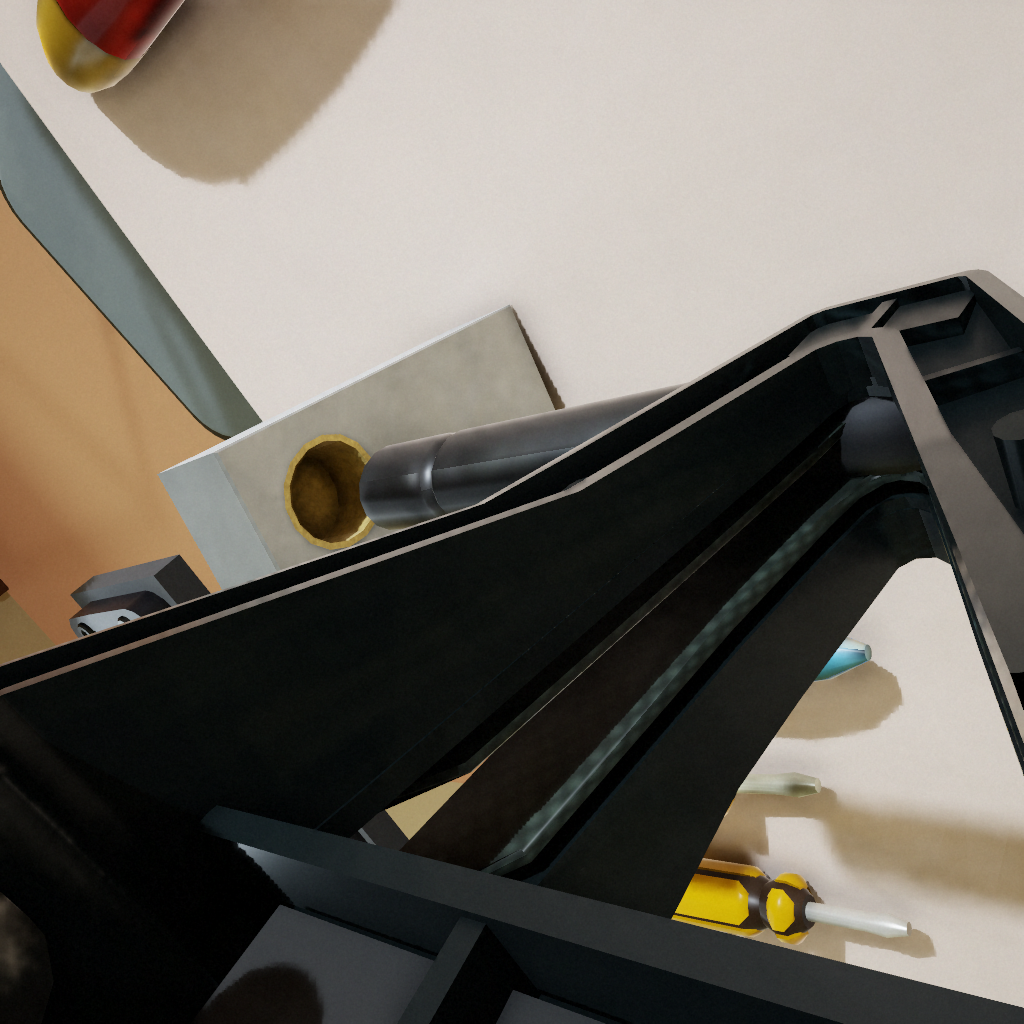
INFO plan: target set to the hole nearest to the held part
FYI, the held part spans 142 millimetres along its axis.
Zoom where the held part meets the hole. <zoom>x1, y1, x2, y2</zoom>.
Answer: <zoom>60, 200, 600, 740</zoom>
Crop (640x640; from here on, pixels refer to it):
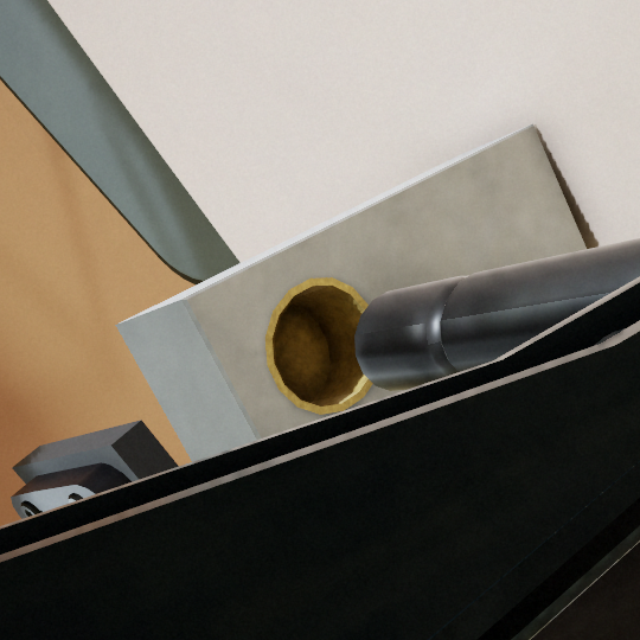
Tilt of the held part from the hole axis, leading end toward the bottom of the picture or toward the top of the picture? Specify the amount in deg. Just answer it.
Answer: Up, 4°
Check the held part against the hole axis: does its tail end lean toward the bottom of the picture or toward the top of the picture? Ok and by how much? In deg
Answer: Down, 4°
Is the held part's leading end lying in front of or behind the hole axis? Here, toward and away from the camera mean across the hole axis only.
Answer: In front
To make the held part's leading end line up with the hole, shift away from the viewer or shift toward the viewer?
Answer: Away
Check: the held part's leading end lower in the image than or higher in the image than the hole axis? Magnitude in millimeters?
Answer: Lower, 1 mm
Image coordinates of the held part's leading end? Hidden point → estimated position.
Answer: x=390, y=341
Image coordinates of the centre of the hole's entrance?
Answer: x=326, y=345
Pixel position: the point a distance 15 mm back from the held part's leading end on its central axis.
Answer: x=489, y=326
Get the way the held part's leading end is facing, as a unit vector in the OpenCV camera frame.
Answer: [-0.72, 0.08, 0.69]
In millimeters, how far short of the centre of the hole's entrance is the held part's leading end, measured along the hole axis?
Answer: 23 mm
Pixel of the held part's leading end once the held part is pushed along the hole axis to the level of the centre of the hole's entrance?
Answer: x=271, y=372
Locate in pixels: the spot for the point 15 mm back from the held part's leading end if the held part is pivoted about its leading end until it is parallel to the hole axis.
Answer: x=488, y=316
